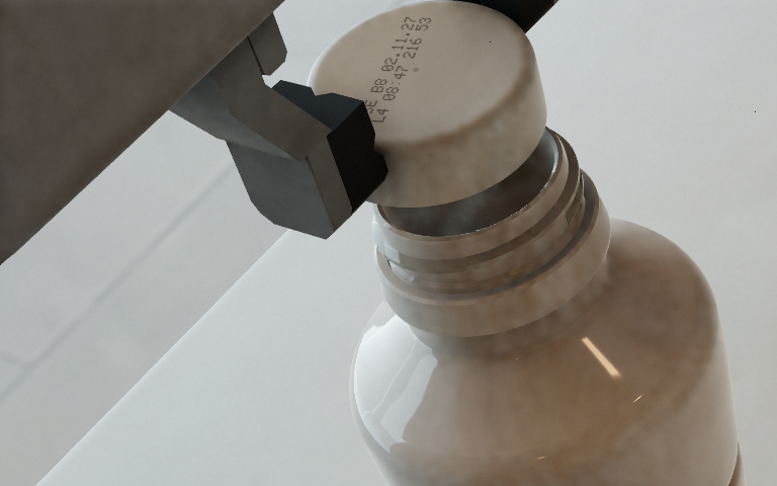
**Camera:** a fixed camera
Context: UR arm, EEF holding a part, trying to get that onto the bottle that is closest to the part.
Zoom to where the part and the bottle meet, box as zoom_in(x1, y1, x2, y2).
zoom_in(290, 0, 740, 450)
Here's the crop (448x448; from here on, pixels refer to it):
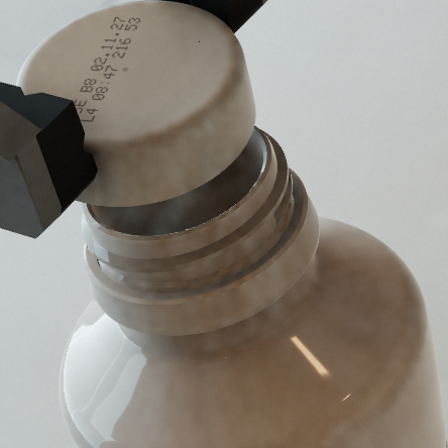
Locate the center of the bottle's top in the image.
(175, 174)
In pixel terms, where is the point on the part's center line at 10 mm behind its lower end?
(130, 82)
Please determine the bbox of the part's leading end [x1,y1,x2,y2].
[28, 53, 255, 209]
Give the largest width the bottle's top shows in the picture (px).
202
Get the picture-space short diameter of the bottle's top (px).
116
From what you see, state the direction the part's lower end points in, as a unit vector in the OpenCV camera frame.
[0.20, 0.71, 0.68]
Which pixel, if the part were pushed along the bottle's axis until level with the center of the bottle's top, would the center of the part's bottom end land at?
(151, 156)
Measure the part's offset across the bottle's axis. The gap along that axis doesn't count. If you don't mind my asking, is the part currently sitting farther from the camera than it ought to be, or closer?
farther
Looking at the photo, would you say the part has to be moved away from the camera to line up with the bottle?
No
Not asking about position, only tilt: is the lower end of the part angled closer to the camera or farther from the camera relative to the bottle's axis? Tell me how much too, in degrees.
7° farther
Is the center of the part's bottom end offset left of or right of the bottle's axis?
Left
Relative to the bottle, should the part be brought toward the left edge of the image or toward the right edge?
It should be brought toward the right edge.
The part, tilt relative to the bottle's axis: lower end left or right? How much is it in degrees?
5° left
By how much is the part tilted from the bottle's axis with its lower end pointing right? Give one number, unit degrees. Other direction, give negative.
-5
